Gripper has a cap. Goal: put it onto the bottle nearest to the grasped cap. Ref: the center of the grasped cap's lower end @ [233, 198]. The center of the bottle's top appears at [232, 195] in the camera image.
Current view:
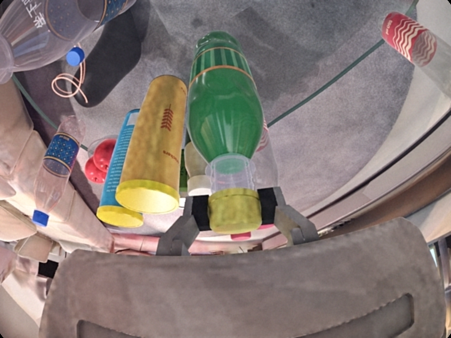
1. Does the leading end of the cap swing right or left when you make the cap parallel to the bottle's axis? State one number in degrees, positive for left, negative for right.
0.4
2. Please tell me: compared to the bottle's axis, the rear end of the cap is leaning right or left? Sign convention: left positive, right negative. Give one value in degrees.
0.4
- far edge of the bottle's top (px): [233, 203]
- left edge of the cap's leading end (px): [208, 200]
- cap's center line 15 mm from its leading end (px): [235, 222]
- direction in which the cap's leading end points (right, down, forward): [-0.07, -0.85, 0.52]
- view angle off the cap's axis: 68.0°
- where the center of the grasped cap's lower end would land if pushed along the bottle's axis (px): [233, 196]
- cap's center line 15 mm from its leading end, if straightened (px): [235, 221]
